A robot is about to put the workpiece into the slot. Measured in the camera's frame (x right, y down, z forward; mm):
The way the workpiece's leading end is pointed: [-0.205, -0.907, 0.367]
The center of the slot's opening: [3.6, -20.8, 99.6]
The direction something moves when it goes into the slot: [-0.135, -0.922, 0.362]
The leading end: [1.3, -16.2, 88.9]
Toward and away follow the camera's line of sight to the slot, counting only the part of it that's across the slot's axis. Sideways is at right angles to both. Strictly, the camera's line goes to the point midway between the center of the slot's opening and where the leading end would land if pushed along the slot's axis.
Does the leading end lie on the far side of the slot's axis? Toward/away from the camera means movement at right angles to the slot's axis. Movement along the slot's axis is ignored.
No
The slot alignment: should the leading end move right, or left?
Right
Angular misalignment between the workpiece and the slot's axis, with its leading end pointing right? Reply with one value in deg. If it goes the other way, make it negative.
-4
